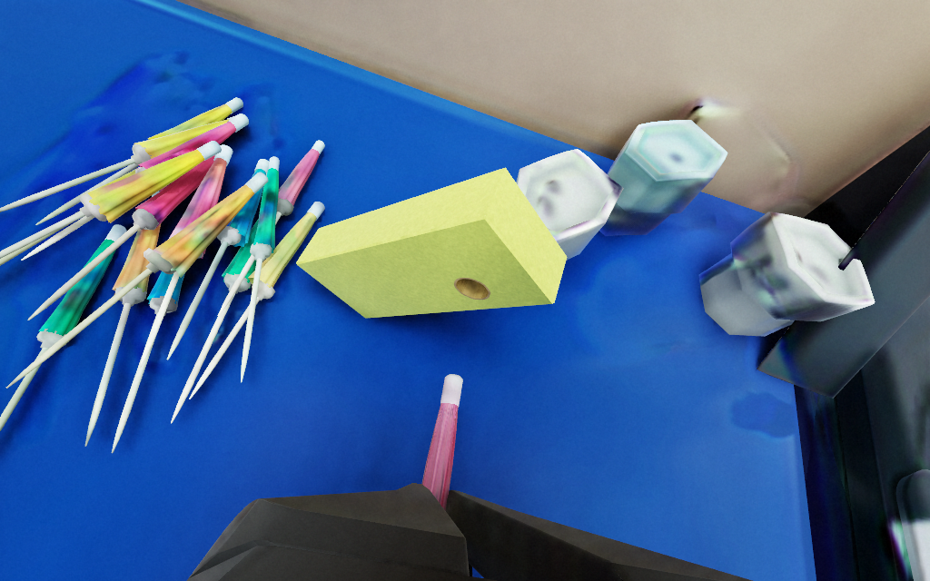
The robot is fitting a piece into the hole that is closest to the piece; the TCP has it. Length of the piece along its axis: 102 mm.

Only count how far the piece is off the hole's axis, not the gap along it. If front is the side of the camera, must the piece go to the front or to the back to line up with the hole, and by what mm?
To the back, 2.7 mm.

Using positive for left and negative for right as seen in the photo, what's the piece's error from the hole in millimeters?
-4.3 mm

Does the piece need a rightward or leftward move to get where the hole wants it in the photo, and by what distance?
Leftward, 4.3 mm

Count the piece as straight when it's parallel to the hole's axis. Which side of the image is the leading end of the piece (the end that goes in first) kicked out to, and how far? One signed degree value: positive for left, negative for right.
10.2°

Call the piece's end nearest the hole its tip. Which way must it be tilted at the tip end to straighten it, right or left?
right
